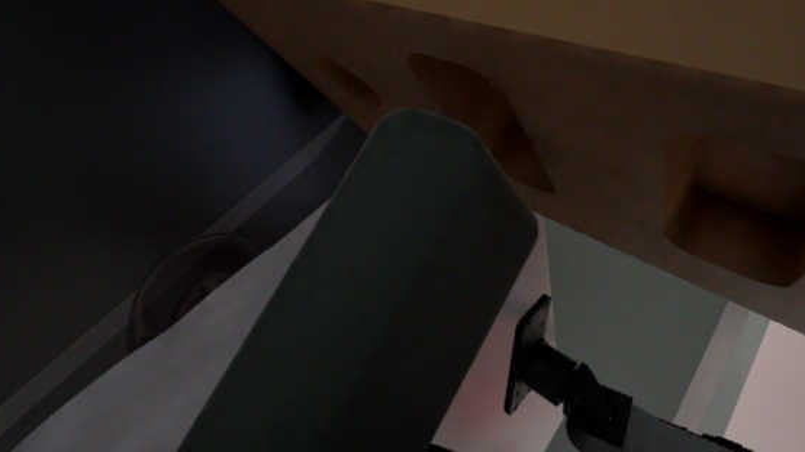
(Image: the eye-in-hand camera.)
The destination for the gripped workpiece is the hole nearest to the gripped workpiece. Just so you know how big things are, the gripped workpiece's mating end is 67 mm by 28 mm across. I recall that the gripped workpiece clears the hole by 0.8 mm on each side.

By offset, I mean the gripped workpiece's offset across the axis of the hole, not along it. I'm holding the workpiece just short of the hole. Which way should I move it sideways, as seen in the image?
Left.
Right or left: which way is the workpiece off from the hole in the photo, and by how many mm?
Right, 2.6 mm
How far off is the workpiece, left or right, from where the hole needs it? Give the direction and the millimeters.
2.6 mm right
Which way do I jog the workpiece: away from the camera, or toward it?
away
